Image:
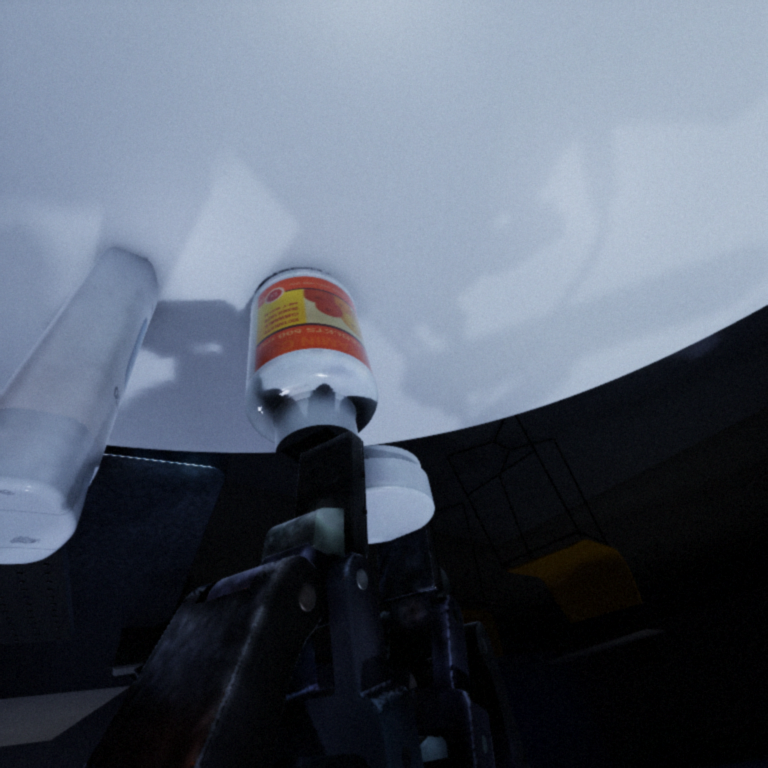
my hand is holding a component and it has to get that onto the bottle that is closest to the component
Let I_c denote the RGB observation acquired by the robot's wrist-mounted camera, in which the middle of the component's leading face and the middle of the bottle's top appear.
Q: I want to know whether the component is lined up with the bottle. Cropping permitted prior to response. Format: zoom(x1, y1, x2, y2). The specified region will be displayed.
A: zoom(200, 320, 490, 610)
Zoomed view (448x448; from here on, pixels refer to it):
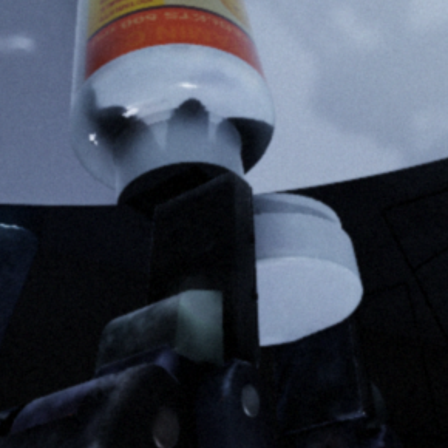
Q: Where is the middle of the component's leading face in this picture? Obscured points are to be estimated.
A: (264, 240)
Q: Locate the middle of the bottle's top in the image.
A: (183, 202)
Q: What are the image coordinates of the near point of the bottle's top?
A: (174, 162)
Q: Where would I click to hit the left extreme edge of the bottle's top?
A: (117, 214)
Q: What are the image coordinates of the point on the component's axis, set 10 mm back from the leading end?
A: (269, 279)
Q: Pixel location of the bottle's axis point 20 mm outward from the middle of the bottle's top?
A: (191, 276)
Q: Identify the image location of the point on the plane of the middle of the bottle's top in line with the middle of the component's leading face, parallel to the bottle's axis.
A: (253, 189)
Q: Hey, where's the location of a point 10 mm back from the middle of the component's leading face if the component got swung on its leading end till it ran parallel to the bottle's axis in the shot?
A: (272, 279)
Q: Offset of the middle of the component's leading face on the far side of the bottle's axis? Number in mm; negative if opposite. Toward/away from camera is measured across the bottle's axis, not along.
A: -1
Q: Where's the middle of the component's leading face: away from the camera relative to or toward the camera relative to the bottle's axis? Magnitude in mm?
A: Toward, 1 mm
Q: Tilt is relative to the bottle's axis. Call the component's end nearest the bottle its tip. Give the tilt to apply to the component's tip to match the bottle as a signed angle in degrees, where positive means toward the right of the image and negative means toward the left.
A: -5°
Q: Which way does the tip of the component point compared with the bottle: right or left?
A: Right
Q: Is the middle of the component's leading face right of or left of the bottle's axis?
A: Right
